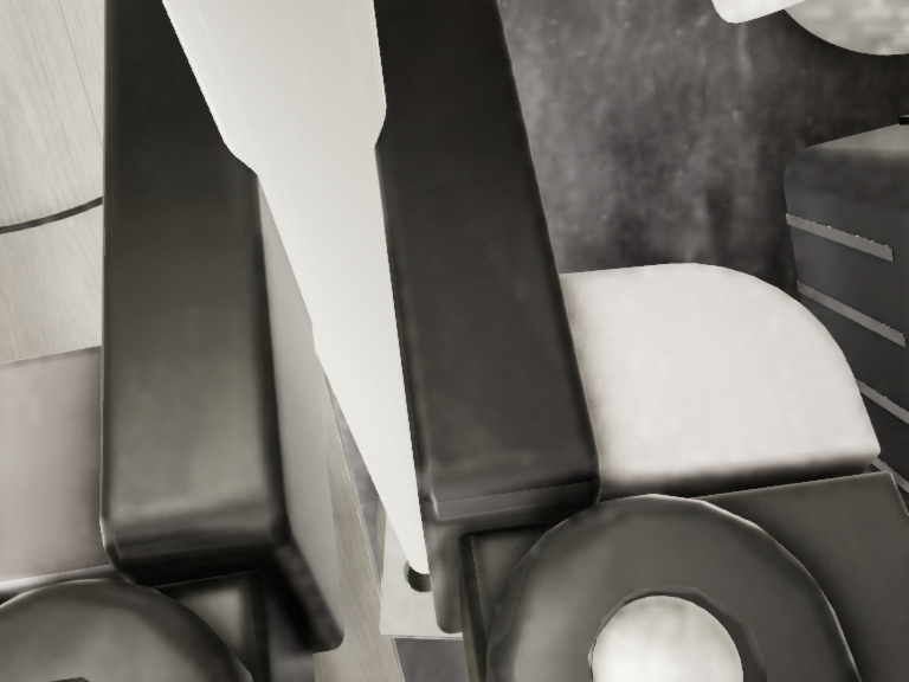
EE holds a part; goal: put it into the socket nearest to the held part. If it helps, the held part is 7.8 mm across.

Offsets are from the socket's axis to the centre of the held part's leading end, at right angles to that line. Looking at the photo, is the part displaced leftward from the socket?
No

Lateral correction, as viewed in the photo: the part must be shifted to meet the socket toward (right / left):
Left

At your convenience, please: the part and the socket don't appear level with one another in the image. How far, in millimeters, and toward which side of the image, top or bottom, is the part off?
Toward the top, 2.1 mm

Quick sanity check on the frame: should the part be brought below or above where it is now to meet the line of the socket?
Below

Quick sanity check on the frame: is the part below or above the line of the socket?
Above
